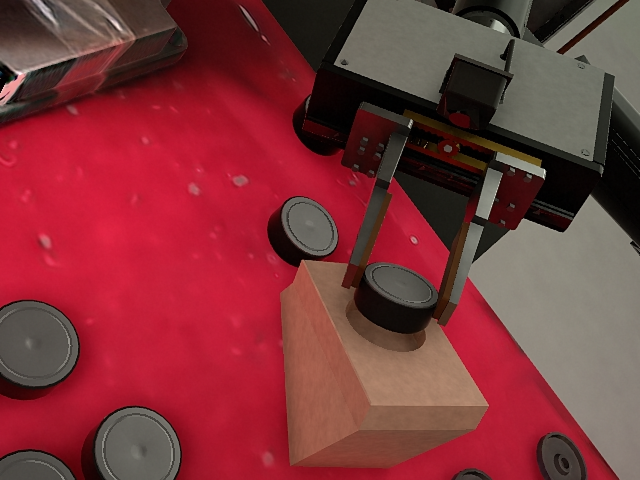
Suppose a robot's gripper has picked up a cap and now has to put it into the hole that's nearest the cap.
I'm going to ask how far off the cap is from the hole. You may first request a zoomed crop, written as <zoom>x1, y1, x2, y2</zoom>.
<zoom>300, 230, 470, 400</zoom>
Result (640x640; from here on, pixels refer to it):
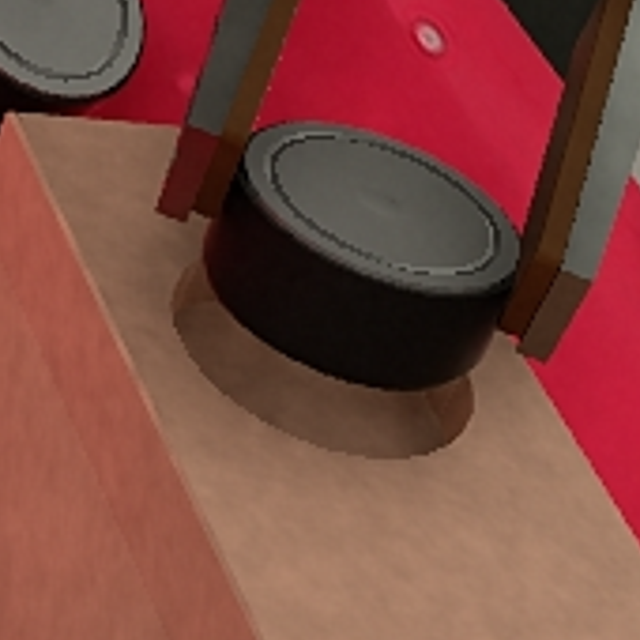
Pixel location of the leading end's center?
[339, 302]
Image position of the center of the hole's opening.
[323, 348]
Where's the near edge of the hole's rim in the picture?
[283, 432]
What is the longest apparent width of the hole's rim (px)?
324 px
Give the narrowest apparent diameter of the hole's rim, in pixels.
176 px
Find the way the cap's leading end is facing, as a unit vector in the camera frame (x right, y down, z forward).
[-0.31, 0.85, 0.43]
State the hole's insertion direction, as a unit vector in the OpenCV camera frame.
[-0.32, 0.81, 0.50]
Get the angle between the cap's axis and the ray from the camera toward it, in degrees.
62°
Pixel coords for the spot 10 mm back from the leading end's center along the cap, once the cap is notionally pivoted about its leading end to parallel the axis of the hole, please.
[371, 234]
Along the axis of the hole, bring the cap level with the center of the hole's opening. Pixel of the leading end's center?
[319, 345]
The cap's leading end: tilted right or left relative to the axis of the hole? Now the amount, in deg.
Right, 2°
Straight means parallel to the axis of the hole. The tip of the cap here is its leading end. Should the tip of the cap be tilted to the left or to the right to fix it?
The tip should be tilted to the left.
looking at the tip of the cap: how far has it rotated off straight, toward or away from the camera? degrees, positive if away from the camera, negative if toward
-4°
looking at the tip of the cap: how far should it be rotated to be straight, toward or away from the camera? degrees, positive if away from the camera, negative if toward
+4°
